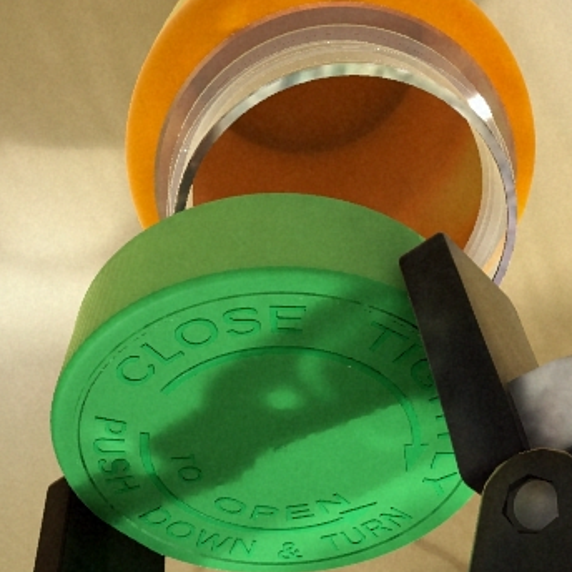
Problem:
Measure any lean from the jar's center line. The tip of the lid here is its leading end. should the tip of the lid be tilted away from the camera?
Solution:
yes

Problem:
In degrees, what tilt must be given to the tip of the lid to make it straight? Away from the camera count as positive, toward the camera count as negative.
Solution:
+10°

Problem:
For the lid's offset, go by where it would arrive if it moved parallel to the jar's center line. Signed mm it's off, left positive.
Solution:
14 mm

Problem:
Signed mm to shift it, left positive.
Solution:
-14 mm

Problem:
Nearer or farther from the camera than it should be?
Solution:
farther

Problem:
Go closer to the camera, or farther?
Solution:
Closer.

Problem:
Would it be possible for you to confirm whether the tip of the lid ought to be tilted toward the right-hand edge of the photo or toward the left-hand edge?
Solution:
It ought to be tilted toward the left-hand edge.

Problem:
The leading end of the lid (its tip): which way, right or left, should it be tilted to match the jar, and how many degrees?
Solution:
Left, 2°
